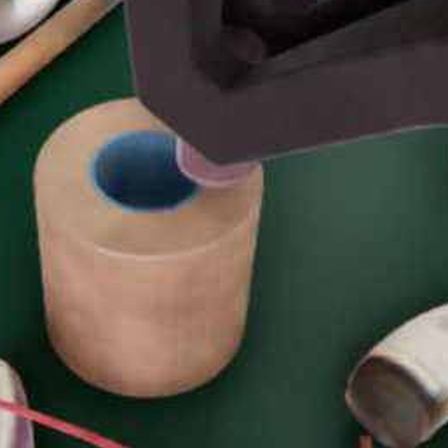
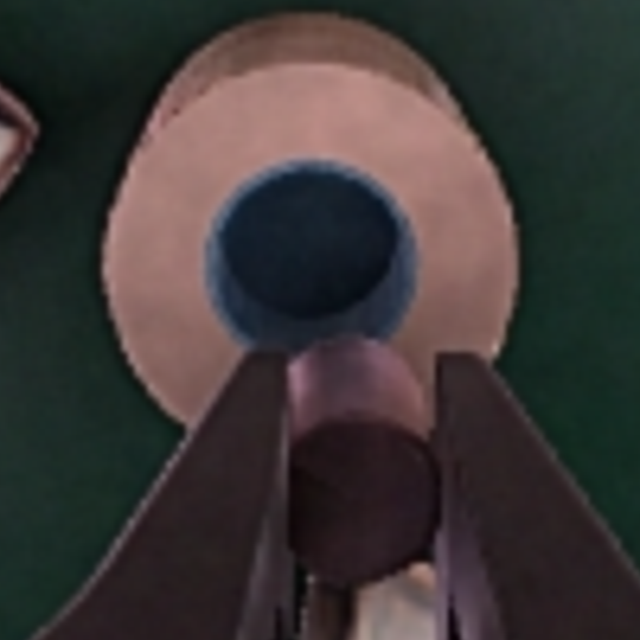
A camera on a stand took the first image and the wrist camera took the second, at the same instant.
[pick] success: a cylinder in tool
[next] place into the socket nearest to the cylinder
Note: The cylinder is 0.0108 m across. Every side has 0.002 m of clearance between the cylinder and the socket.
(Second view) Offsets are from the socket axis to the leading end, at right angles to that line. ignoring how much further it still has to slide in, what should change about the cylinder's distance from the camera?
make it closer

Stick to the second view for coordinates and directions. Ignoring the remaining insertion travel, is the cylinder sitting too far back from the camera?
Yes.

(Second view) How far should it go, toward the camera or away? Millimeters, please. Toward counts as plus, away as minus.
+9 mm

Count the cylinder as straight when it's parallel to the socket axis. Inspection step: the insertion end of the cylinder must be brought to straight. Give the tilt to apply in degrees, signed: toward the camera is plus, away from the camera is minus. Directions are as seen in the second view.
1.5°

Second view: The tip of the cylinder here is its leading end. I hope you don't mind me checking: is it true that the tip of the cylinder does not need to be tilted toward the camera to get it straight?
No

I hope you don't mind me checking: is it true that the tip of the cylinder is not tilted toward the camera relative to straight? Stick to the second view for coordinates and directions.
Yes

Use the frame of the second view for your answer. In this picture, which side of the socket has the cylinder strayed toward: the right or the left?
It has strayed toward the right.
